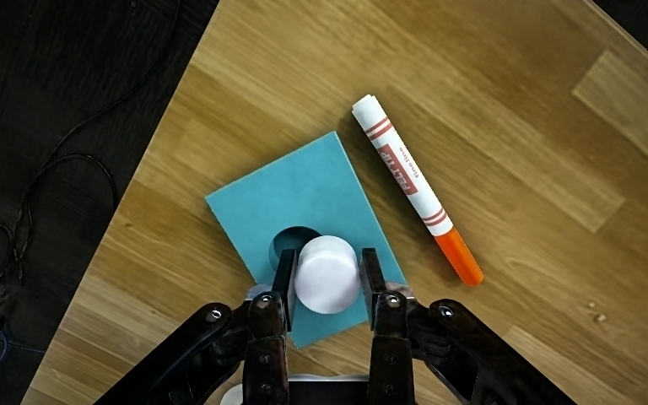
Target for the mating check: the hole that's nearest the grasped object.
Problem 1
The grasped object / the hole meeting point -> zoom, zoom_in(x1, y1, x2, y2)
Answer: zoom_in(250, 190, 440, 380)
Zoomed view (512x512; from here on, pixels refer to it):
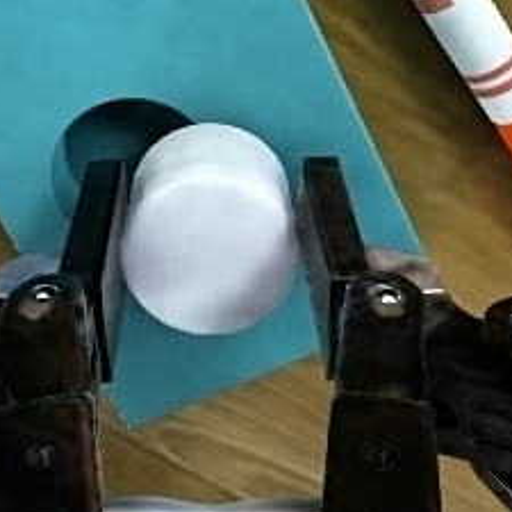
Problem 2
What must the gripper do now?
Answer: Shift the grasped object 17.0 mm left and 2.3 mm towards the camera. Then guide it straight in.
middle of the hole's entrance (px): (134, 177)
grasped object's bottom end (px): (210, 196)
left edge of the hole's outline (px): (50, 168)
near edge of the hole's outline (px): (141, 98)
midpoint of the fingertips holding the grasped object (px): (209, 195)
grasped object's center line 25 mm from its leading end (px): (209, 258)
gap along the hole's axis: 1.1 mm
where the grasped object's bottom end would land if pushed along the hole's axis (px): (210, 194)
